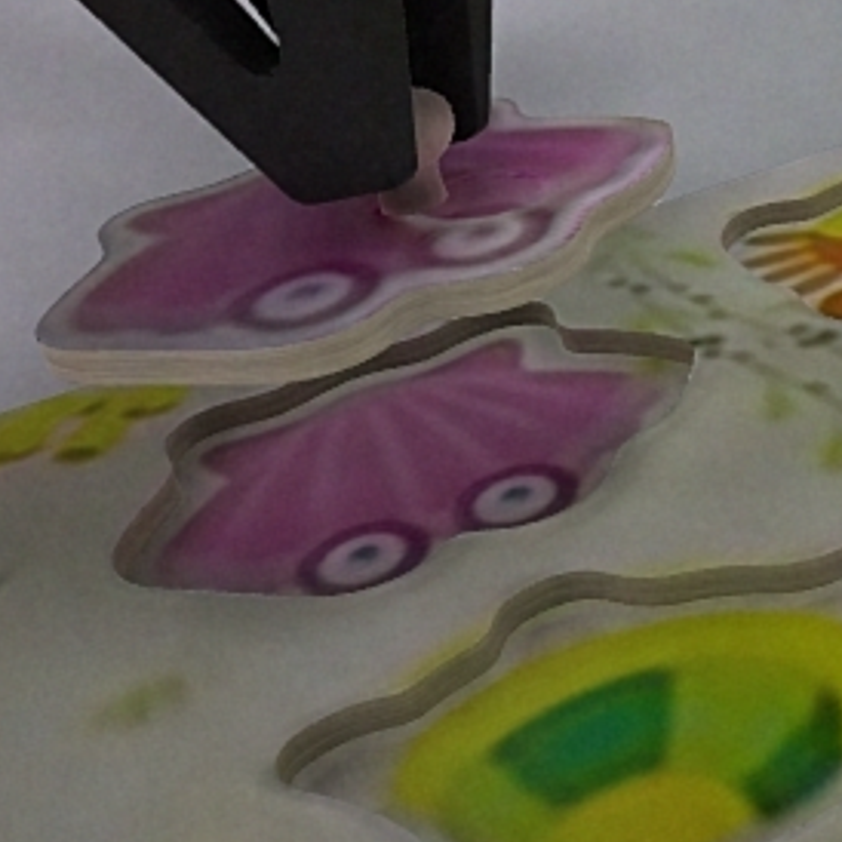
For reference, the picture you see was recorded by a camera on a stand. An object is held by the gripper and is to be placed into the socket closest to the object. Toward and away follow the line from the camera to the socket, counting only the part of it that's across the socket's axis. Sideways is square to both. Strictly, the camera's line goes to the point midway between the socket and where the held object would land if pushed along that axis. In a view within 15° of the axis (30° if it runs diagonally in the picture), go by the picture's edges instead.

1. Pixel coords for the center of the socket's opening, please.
(419, 438)
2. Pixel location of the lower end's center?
(382, 241)
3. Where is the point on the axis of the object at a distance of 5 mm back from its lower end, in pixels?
(369, 199)
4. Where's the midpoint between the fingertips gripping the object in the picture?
(398, 170)
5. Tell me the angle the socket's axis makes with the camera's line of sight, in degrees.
61 degrees
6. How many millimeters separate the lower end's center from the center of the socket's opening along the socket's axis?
27 mm
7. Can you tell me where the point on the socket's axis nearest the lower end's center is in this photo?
(356, 228)
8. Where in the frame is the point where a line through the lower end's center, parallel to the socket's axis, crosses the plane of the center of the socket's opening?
(445, 456)
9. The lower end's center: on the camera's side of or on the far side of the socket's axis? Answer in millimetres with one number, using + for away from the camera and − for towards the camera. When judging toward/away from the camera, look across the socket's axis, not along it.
-6
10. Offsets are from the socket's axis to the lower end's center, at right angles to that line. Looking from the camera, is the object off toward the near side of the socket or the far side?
Near side
